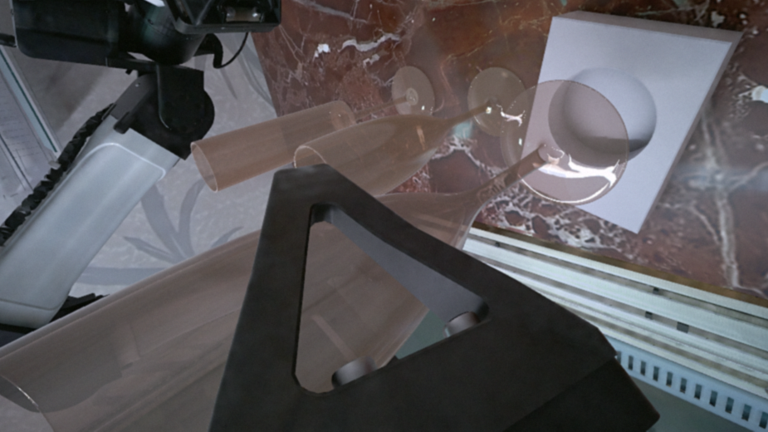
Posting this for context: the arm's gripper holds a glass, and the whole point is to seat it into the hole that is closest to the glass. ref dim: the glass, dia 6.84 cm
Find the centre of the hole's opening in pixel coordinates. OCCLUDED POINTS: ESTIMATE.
[597, 119]

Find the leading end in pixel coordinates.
[558, 145]

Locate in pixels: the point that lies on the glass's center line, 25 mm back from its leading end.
[534, 161]

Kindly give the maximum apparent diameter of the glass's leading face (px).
132

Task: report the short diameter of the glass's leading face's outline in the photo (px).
120

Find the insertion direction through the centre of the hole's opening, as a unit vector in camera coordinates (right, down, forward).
[0.70, -0.39, 0.60]

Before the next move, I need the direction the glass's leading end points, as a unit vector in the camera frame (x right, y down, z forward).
[0.70, -0.38, 0.60]

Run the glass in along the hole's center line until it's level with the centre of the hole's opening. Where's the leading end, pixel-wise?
[617, 103]

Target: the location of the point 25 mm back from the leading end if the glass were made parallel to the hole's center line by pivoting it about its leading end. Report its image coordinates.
[535, 161]

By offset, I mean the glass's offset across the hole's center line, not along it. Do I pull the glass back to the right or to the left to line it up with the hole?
left

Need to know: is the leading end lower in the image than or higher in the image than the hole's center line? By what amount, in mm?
14 mm higher

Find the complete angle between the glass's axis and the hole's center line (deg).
1

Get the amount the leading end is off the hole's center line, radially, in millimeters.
17
